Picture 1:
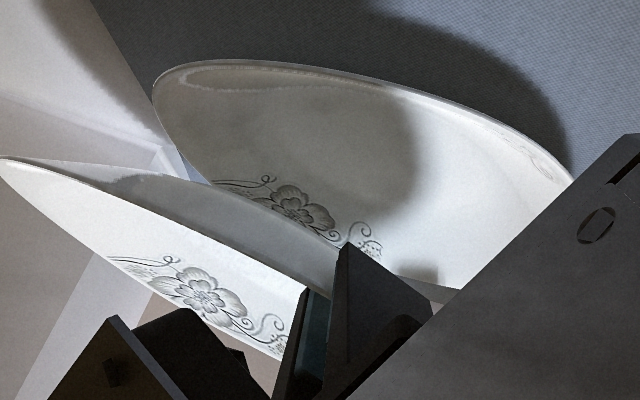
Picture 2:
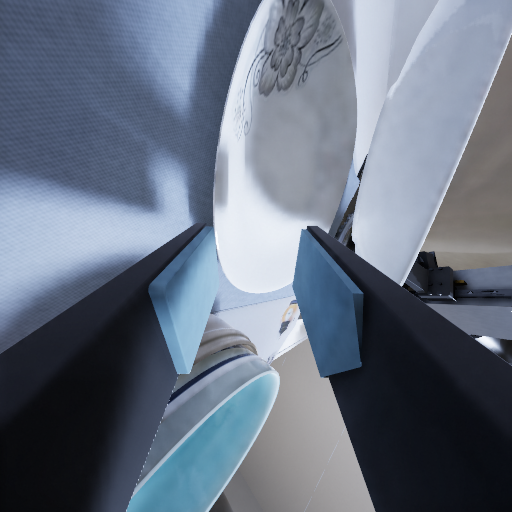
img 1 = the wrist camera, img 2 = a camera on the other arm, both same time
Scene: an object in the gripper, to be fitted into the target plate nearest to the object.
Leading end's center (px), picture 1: x=273, y=253
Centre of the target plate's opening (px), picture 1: x=361, y=203
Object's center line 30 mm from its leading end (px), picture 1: x=240, y=312
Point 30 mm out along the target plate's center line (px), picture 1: x=341, y=257
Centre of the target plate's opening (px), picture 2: x=308, y=193
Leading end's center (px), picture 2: x=372, y=177
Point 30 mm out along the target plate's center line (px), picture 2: x=340, y=197
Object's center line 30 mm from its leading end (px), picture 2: x=419, y=176
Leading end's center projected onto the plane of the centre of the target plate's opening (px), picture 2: x=324, y=175
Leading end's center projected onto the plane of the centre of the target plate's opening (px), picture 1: x=307, y=172

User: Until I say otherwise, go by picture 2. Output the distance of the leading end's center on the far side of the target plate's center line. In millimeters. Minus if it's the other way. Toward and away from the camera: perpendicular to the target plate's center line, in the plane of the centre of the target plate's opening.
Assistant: 27

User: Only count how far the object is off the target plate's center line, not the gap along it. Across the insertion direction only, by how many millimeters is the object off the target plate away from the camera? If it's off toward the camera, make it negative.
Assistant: +27 mm

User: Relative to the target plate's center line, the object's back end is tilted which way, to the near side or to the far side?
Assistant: Far side

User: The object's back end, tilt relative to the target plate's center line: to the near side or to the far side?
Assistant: Far side

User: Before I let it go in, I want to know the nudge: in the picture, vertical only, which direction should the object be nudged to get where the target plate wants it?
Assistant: Down

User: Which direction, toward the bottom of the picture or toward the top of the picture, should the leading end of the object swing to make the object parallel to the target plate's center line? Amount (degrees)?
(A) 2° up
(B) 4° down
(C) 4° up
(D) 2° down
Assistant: C

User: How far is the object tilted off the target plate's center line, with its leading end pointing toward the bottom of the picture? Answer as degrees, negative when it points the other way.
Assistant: 4

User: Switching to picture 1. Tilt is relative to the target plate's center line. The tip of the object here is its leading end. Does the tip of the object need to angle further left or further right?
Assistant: Further left

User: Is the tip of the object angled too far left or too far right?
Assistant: Too far right
